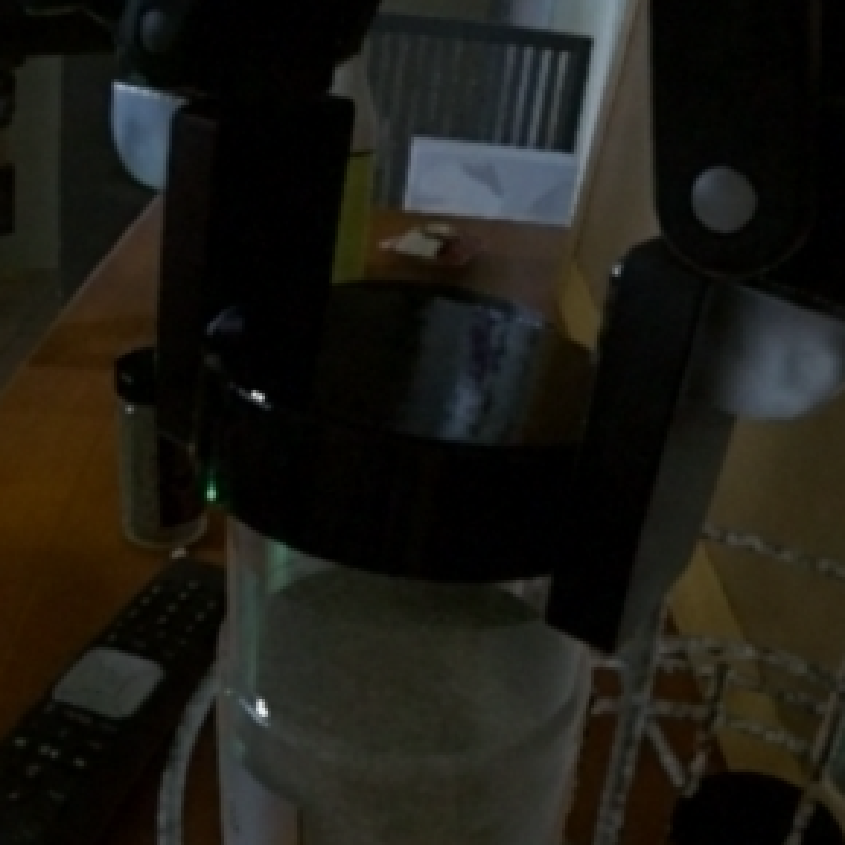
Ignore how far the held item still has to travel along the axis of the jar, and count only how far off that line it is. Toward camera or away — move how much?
1.9 mm toward the camera.

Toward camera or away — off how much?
1.9 mm away from the camera.

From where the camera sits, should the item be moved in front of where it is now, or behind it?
in front

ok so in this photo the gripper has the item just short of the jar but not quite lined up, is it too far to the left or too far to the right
too far to the left

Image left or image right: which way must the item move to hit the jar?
Image right

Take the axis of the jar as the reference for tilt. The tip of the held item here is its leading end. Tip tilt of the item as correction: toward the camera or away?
As correction, the tip should be tilted 3° away from the camera.

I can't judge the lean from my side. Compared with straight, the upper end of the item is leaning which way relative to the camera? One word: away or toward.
away

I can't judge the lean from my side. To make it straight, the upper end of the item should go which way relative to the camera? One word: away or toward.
toward

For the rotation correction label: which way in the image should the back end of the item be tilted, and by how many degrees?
Left, 4°

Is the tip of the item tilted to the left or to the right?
The tip is tilted to the left.
